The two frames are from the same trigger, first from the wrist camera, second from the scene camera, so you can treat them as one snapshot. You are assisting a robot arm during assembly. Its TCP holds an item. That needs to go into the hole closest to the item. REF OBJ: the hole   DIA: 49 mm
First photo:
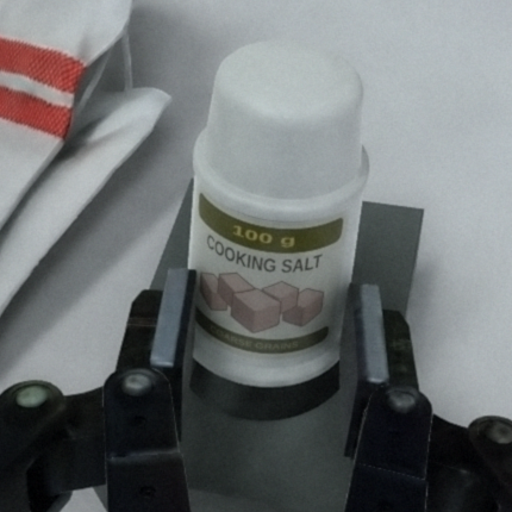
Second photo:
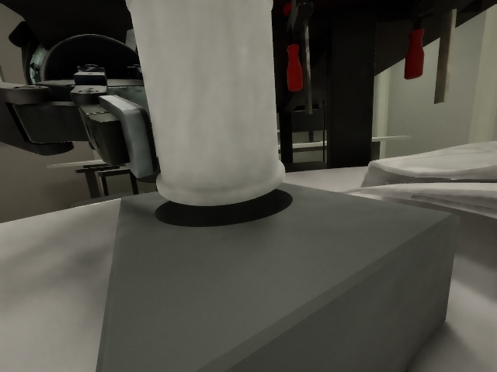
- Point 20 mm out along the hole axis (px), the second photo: [220, 146]
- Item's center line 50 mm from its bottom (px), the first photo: [281, 156]
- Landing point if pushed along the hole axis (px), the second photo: [225, 200]

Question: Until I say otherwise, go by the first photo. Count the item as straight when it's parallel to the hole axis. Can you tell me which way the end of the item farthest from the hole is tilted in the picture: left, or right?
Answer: Right

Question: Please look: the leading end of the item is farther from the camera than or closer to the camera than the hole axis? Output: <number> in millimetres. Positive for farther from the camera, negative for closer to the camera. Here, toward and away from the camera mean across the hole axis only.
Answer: 0

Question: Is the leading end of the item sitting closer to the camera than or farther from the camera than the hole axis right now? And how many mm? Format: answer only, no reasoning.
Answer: 0 mm

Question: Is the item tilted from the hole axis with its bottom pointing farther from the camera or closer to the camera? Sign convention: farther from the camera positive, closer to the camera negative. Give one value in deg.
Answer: -9

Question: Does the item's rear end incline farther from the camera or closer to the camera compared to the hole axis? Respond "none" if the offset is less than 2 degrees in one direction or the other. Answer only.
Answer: Farther
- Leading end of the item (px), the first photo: [264, 322]
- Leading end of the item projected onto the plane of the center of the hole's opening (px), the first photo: [266, 340]
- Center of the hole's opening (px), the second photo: [225, 200]
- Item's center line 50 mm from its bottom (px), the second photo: [203, 3]
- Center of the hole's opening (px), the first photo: [267, 338]
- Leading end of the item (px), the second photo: [223, 177]
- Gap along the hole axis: 9 mm

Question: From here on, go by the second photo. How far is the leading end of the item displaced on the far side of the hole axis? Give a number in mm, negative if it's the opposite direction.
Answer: 1

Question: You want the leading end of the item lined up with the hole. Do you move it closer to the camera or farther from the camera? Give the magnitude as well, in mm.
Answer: Closer, 1 mm
